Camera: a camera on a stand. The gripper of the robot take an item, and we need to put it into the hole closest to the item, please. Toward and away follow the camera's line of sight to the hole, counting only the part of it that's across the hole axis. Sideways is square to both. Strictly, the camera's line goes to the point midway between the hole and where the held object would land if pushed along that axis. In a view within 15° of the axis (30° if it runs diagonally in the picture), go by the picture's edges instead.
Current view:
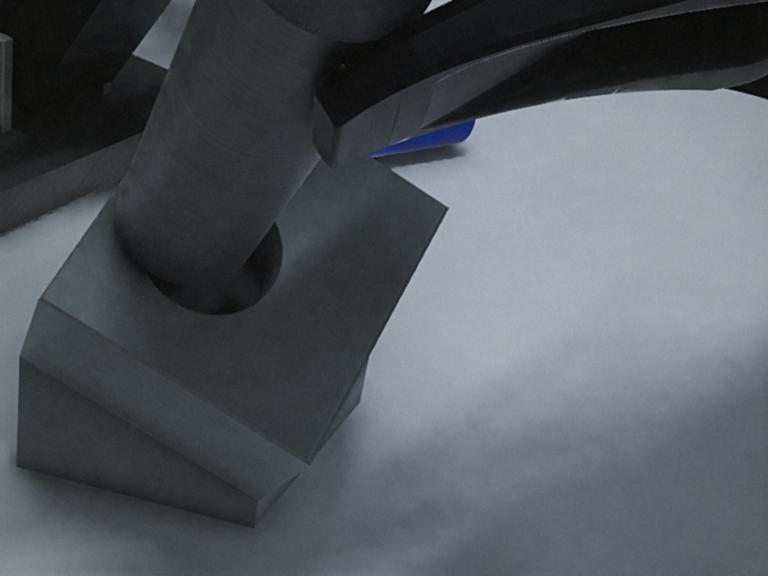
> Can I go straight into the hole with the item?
Not yet. Shift the item 6.6 mm right and 1.4 mm toward the camera. Then slide it straight in.
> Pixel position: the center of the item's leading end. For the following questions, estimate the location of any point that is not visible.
x=187, y=220
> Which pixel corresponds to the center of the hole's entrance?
x=211, y=245
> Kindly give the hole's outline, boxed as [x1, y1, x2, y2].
[138, 177, 282, 315]
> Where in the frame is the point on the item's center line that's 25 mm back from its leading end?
x=214, y=170
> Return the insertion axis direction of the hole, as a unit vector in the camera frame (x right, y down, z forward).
[-0.34, 0.32, 0.89]
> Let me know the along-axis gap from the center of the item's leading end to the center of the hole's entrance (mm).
0.9
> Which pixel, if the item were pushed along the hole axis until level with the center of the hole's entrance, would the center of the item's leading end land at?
x=186, y=222
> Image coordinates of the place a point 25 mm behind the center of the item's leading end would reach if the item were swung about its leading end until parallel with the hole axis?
x=215, y=169
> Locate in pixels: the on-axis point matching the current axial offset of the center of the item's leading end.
x=213, y=243
